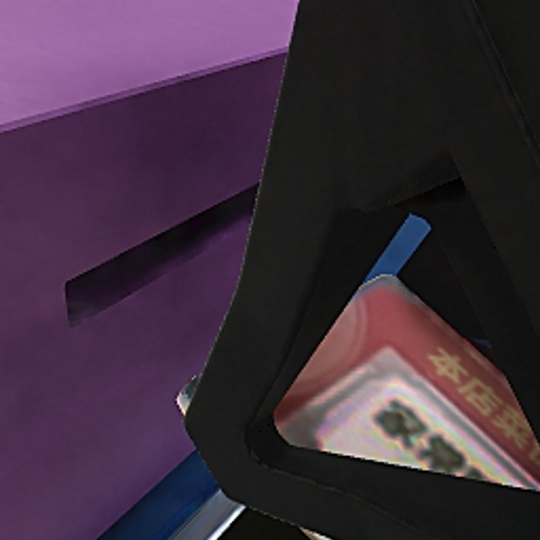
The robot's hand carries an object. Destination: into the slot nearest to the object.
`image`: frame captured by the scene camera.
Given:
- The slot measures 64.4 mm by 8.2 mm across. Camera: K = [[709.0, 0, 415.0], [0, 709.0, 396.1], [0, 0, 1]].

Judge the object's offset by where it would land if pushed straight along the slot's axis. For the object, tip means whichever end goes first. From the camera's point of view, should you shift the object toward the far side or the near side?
The near side

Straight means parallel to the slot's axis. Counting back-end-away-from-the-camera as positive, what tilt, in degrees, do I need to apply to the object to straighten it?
-3.6 degrees

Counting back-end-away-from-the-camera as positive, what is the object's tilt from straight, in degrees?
3.6 degrees

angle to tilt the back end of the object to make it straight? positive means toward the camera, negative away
+3.6°

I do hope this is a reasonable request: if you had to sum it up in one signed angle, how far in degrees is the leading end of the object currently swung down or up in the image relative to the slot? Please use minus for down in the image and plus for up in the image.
+19.0°

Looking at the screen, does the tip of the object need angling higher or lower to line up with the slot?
Lower

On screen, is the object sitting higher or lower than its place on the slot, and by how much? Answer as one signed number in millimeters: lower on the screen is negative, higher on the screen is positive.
-9 mm

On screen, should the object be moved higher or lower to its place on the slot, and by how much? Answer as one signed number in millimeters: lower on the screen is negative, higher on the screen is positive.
+9 mm

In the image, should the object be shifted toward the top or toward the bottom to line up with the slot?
Toward the top
